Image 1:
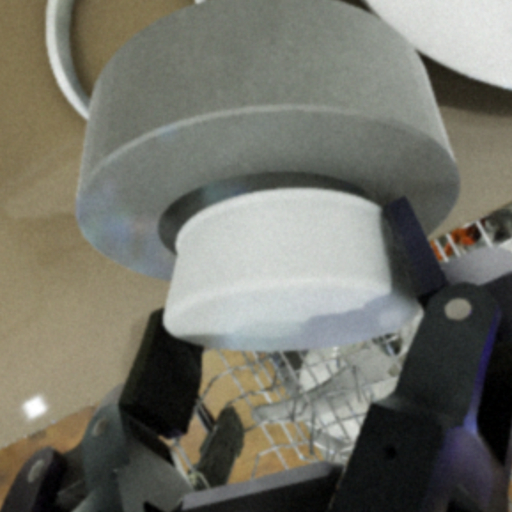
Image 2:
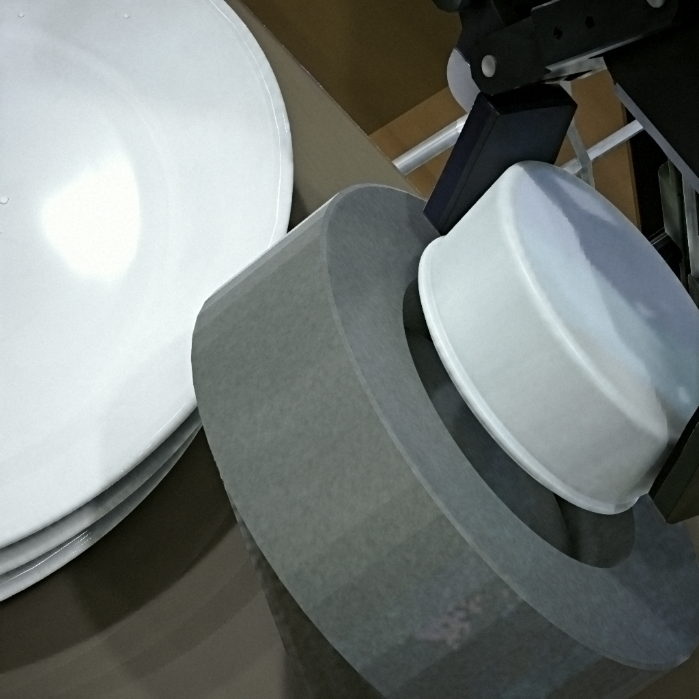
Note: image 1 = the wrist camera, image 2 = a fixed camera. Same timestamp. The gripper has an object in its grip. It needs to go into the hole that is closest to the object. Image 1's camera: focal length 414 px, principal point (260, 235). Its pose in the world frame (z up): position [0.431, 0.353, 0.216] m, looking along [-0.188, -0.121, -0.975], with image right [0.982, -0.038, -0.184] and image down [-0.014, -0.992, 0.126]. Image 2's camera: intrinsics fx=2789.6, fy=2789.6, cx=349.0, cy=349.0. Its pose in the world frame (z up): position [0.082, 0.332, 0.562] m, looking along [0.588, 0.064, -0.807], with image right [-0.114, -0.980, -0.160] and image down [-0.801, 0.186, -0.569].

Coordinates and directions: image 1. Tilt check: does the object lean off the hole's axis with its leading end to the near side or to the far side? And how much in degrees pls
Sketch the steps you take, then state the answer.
Leading end at (284, 240)
20 mm back along its center line: (288, 300)
If it were straight, that would be at (290, 300)
The difference has a component of 0.4 px to the near side
At about 0.93 px/mm, that's 0.4 / 0.93 = 0.4 mm
Its tail end leans asin(0.4 / 20) = 1° that way, so its leading end points to the far side
Final answer: far side, 1°
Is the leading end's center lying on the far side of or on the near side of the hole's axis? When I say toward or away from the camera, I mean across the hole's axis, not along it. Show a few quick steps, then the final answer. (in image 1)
Image 1: leading end at (284, 240), hole at (268, 233)
Image 2: leading end at (523, 379), hole at (521, 418)
Let g be the gap along the axis, d the offset away from image 1's camera, and s the offset to the right in image 1
s ≈ 4.9 mm
In image 1 it looks 2.8 mm out along the axis: 0.9 g + 0.43 d - 0.01 s = 2.8
In image 2 it looks -6.2 mm across the axis (down is positive): 0.73 d - 0.68 s = -6.2
Solving: g = 5.0 mm, d = -3.9 mm
Final answer: near side
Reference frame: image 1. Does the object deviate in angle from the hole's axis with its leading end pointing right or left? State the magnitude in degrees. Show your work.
Leading end at (284, 240)
20 mm back along its center line: (288, 300)
If it were straight, that would be at (290, 300)
The difference has a component of 1.7 px left
At about 3.3 px/mm, that's 1.7 / 3.3 = 0.5 mm
Its tail end leans asin(0.5 / 20) = 1° that way, so its leading end points right
Final answer: right, 1°
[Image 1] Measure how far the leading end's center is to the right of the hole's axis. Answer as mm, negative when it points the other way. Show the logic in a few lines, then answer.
Leading end at (284, 240), hole at (268, 233)
Gap along the axis ≈ 5.0 mm
Pushed straight in, it lands at (283, 227)
Its miss has a component of 14.6 px right
Scale that way ≈ 2.99 px/mm
Offset = 14.6 / 2.99 = 4.9 mm
Final answer: 4.9
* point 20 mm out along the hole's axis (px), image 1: (273, 289)
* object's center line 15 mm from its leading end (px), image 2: (577, 340)
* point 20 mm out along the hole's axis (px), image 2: (594, 364)
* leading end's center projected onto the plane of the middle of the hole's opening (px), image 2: (505, 393)
